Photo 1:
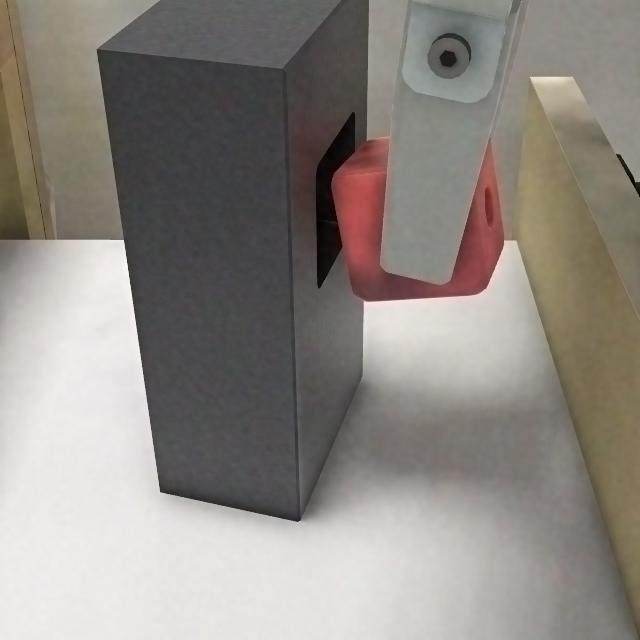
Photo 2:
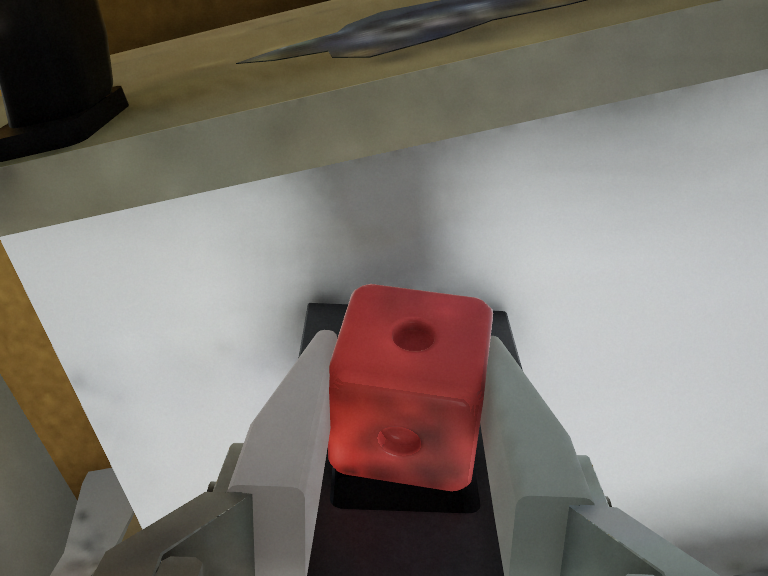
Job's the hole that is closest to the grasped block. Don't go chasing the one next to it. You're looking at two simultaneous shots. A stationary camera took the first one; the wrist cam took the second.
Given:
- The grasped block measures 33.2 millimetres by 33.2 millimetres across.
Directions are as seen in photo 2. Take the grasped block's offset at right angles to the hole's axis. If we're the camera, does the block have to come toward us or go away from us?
toward us
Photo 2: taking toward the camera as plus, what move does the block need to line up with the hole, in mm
+4.5 mm
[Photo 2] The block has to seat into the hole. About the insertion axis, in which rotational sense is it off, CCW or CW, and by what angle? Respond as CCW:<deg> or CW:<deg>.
CW:10
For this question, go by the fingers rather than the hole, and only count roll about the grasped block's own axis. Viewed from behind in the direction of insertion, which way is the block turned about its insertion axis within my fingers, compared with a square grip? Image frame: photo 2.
Clockwise
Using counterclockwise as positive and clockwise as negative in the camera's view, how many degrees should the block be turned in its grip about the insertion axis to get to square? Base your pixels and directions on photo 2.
+8°
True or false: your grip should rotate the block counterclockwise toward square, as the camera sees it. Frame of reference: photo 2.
True
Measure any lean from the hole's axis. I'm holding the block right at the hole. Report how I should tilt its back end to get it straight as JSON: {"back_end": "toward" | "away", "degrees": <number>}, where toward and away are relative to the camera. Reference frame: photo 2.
{"back_end": "away", "degrees": 14}
